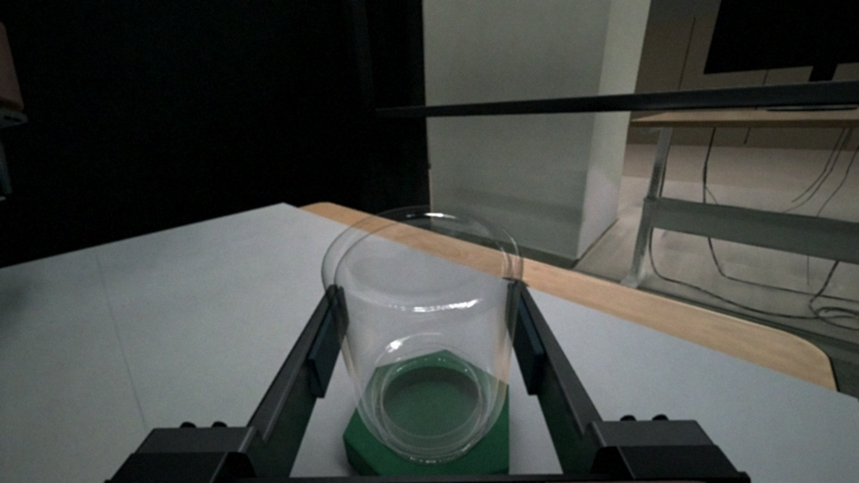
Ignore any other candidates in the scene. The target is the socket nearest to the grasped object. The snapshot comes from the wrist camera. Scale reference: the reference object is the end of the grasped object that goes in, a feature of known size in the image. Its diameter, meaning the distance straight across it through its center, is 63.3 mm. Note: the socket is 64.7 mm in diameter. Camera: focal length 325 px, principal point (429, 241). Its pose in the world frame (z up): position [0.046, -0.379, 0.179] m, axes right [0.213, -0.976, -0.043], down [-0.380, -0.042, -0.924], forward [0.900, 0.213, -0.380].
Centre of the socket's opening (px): (431, 407)
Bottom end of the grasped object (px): (431, 403)
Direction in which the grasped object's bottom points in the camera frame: [0.04, 0.85, 0.53]
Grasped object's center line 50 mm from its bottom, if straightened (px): (427, 328)
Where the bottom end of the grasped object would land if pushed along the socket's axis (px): (432, 415)

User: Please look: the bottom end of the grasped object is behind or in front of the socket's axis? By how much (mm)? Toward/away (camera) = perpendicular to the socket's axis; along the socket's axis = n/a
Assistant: In front, 4.9 mm

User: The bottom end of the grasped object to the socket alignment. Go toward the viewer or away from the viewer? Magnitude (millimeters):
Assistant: Away, 4.9 mm

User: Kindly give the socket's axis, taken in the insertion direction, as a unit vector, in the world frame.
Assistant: [0.00, 0.00, -1.00]

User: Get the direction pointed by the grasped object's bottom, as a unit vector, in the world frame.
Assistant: [0.16, 0.04, -0.99]

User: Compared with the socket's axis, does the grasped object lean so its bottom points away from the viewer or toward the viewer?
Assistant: Away

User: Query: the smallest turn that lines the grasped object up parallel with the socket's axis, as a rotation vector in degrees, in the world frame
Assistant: [-2, 9, 0]

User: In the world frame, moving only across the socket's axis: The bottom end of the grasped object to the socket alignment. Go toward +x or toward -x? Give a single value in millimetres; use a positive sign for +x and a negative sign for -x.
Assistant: 4.7
